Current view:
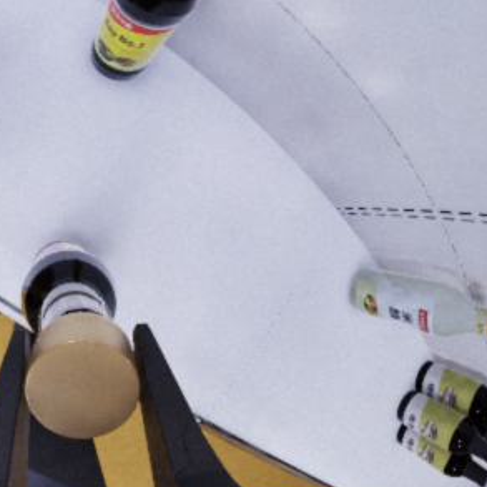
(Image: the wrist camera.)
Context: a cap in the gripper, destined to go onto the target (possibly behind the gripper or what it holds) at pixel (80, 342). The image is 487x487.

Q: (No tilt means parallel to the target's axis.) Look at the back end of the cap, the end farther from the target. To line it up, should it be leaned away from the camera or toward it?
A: Toward it
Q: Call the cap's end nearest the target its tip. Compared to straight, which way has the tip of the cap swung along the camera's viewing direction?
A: Toward the camera
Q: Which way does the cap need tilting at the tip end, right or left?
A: Left
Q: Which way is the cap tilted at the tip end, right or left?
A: Right
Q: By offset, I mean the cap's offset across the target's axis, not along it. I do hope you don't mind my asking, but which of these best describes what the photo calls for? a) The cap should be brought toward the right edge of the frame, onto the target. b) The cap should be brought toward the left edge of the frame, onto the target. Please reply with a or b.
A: a
